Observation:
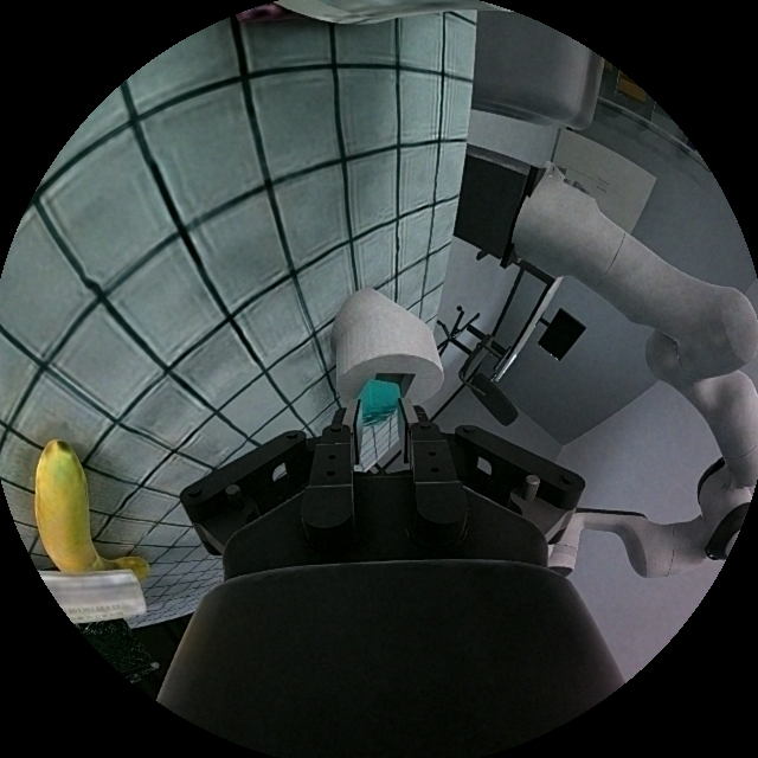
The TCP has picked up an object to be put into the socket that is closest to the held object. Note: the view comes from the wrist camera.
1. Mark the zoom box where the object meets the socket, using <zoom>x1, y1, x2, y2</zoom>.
<zoom>340, 330, 480, 470</zoom>
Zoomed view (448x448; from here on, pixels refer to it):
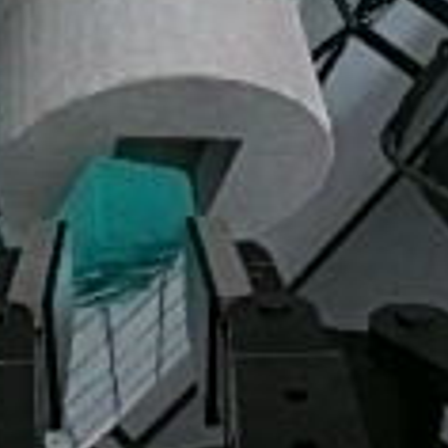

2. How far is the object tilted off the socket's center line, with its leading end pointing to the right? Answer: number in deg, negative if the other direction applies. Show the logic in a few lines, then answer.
Leading end at [113, 200]
20 mm back along its center line: [120, 291]
If it were straight, that would be at [122, 291]
The difference has a component of 1.6 px to the left
At about 5.34 px/mm, that's 1.6 / 5.34 = 0.3 mm
Its rear end leans asin(0.3 / 20) = 1° that way, so its leading end points to the right
So: +1

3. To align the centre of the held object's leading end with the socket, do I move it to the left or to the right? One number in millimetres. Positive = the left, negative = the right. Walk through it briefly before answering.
Leading end at [113, 200], socket at [163, 183]
Gap along the axis ≈ 0.4 mm
Pushed straight in, it lands at [113, 198]
Its miss has a component of 52.2 px to the left
Scale that way ≈ 5.08 px/mm
Offset = 52.2 / 5.08 = 10.3 mm
So: -10.3

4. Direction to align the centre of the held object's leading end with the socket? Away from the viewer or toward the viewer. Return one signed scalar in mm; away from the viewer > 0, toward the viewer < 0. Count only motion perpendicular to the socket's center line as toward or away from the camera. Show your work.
Leading end at [113, 200], socket at [163, 183]
Gap along the axis ≈ 0.4 mm
Pushed straight in, it lands at [113, 198]
Its miss has a component of 8.7 px away from the viewer
Scale that way ≈ 2.59 px/mm
Offset = 8.7 / 2.59 = 3.4 mm
So: -3.4

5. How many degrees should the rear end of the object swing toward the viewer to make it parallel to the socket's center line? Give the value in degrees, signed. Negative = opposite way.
-1

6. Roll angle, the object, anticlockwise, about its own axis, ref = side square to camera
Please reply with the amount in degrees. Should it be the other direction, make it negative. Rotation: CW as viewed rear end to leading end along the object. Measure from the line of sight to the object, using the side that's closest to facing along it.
-24

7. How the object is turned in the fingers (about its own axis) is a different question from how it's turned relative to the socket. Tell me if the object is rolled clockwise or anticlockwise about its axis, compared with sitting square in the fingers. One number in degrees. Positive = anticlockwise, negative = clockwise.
-23

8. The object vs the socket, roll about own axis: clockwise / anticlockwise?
clockwise

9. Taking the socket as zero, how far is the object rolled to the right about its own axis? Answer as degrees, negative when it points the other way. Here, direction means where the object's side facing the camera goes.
+13
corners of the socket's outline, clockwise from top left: [117, 135], [244, 138], [202, 223], [92, 223]
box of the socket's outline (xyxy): [92, 135, 244, 223]
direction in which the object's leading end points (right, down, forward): [-0.08, -0.82, 0.56]
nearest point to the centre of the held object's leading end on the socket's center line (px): [164, 185]
